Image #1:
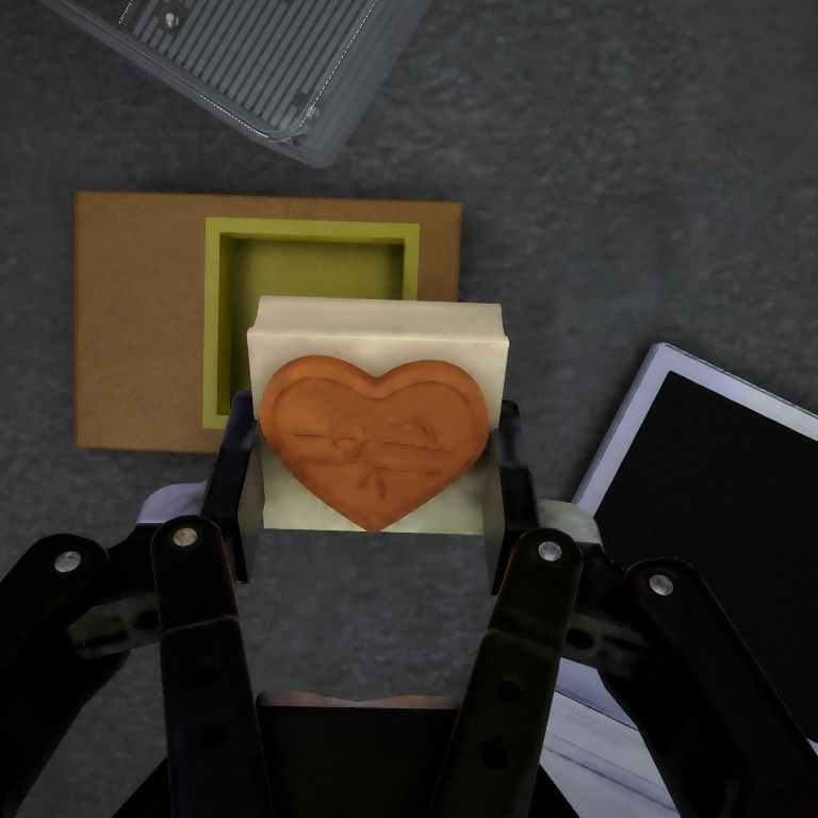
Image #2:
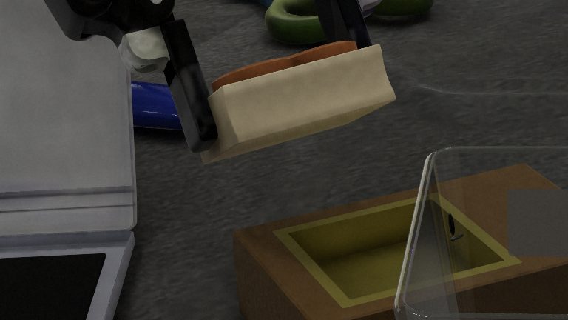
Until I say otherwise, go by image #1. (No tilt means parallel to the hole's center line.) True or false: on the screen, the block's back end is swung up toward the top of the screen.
False
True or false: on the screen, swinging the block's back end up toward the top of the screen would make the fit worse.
False
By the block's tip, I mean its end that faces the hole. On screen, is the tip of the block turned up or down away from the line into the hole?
up
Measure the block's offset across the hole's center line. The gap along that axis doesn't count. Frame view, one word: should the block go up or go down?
up
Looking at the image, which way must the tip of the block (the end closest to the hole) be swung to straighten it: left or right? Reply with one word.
right
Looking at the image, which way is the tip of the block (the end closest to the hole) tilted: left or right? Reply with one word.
left
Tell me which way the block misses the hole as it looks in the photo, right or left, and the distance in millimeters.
Right, 22.9 millimeters
